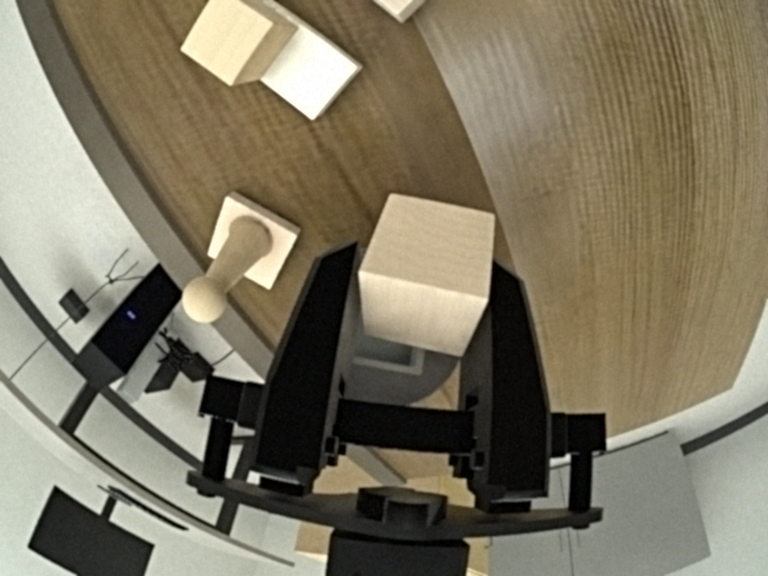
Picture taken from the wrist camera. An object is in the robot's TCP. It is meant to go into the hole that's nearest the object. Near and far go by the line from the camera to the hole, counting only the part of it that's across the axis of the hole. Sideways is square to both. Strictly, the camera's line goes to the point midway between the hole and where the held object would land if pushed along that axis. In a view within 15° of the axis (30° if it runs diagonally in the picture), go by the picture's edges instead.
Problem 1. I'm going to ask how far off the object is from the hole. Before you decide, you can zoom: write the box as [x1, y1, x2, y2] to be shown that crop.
[310, 190, 540, 420]
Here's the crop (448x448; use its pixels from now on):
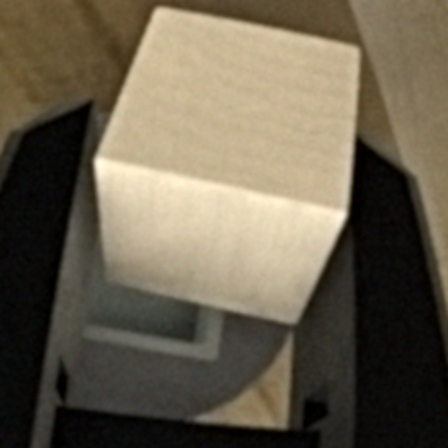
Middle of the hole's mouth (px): (140, 256)
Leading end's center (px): (219, 224)
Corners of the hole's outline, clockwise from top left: (80, 173), (226, 201), (205, 345), (48, 315)
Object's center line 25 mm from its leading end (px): (238, 112)
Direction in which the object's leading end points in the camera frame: [0.00, 0.58, 0.81]
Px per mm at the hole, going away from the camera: 5.0
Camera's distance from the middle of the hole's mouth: 13.0 cm
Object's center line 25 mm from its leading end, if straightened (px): (258, 149)
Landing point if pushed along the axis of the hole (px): (191, 277)
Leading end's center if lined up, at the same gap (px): (155, 198)
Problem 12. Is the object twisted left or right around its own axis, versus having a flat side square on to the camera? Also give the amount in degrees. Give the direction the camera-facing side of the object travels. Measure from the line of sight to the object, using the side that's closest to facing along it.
Left, 3°
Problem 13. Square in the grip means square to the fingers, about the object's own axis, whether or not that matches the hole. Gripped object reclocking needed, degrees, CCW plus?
+9°
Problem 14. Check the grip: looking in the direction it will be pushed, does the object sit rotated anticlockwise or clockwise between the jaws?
It sits rotated clockwise between the jaws.
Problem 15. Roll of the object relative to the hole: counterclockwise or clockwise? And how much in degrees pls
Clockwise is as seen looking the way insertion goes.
Clockwise, 6°
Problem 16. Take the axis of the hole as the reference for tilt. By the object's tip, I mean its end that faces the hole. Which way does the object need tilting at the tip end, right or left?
Left
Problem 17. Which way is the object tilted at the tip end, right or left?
Right
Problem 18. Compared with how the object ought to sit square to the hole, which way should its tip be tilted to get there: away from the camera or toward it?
Away from the camera
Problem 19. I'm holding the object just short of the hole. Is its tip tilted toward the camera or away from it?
Toward the camera.
